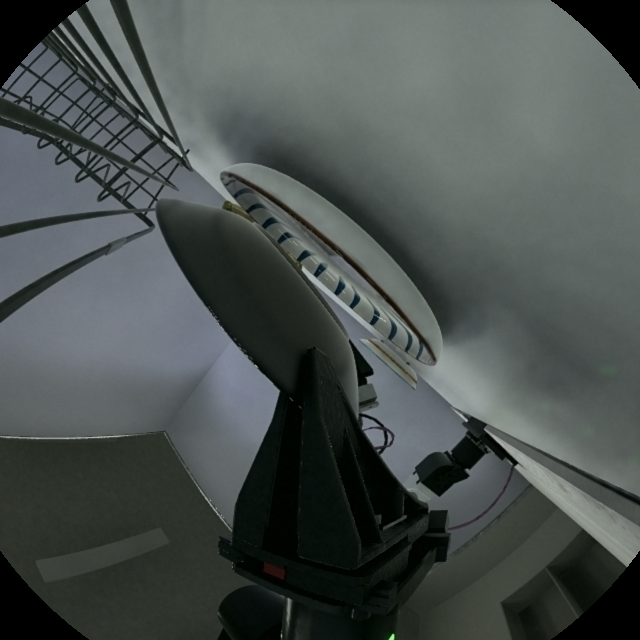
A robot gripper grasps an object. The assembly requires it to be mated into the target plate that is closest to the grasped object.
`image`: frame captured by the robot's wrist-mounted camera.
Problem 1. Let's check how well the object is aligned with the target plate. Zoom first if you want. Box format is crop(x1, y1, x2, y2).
crop(80, 30, 460, 410)
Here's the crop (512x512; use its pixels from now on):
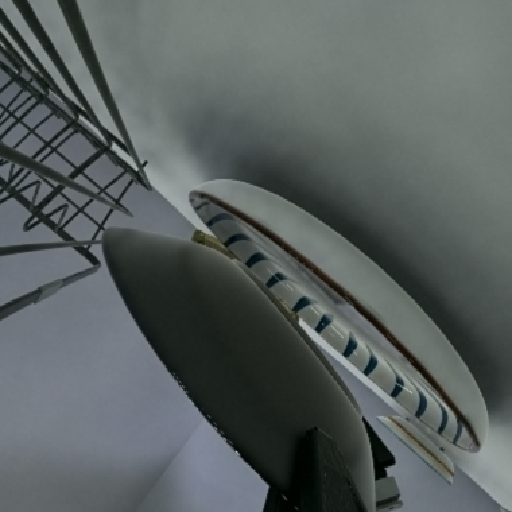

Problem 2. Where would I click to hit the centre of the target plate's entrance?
(328, 328)

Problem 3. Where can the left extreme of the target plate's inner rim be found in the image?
(200, 218)

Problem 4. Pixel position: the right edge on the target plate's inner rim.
(449, 441)

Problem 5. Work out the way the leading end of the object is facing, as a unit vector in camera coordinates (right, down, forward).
[0.77, -0.64, 0.04]

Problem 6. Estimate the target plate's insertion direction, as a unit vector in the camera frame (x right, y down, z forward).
[0.67, -0.75, -0.04]

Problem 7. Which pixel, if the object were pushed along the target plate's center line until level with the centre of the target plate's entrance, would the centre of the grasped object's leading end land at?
(317, 316)

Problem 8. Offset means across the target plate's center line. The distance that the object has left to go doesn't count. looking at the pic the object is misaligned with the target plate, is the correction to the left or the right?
to the right

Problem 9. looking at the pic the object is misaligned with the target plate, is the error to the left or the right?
to the left

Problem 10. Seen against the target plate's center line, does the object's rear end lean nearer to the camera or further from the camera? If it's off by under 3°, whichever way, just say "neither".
Nearer

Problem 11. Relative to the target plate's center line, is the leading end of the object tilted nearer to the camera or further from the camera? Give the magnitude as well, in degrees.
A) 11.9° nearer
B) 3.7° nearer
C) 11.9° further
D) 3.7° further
D

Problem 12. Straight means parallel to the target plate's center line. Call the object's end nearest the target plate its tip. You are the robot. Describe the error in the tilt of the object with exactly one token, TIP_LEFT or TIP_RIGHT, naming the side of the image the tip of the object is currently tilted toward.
TIP_RIGHT

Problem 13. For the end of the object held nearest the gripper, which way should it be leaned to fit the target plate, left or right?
right
